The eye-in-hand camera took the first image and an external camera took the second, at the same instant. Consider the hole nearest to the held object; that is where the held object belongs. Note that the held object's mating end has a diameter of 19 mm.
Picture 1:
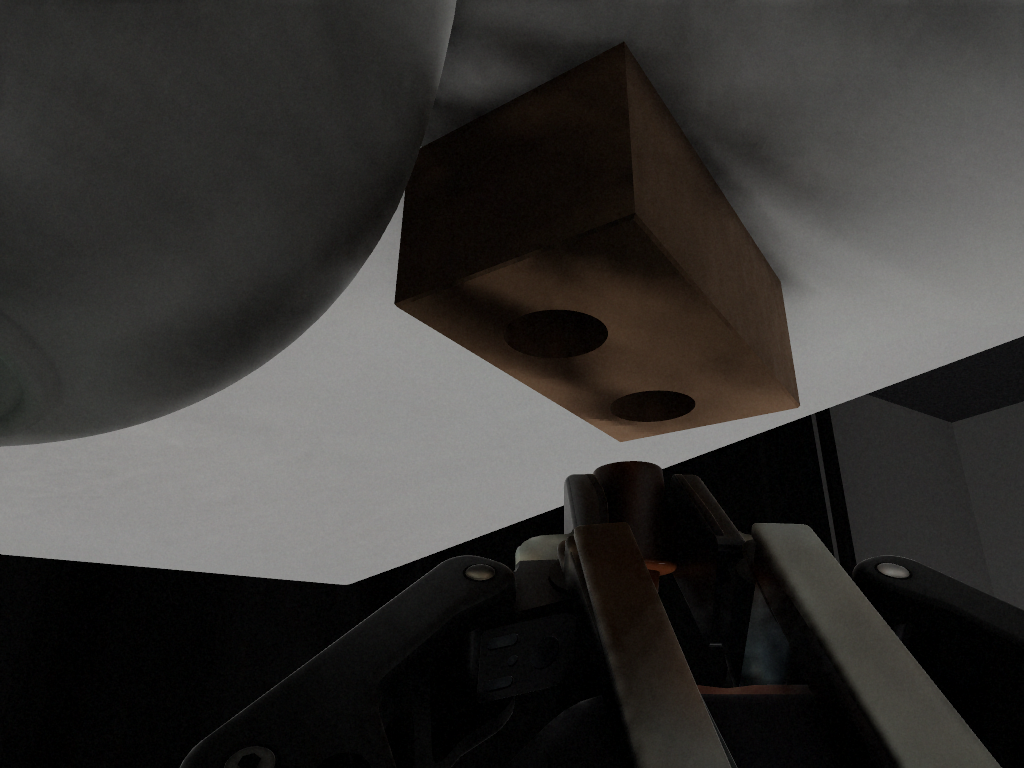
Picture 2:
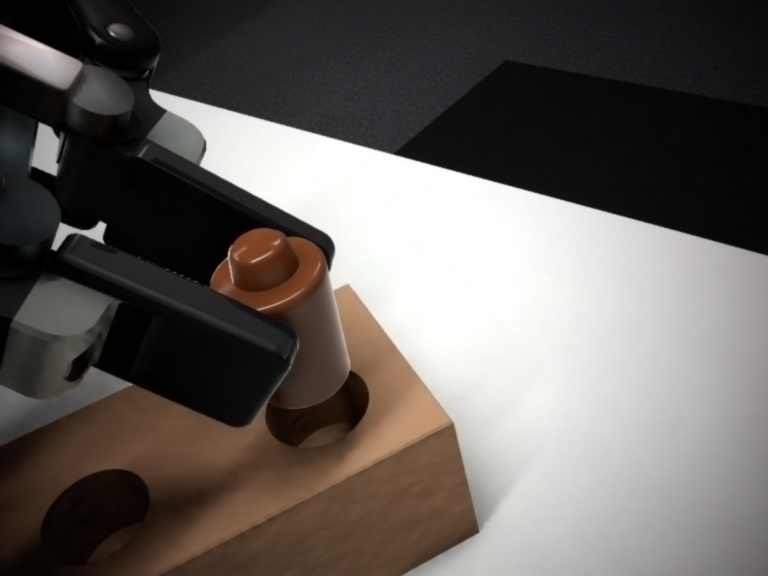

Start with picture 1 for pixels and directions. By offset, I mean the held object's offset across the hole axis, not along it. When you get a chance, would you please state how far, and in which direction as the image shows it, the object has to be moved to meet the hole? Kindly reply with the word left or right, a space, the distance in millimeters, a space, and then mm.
right 7 mm

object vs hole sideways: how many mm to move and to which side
7 mm, right

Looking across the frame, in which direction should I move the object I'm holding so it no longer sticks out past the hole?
To the right.

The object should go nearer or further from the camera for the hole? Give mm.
Nearer, 2 mm.
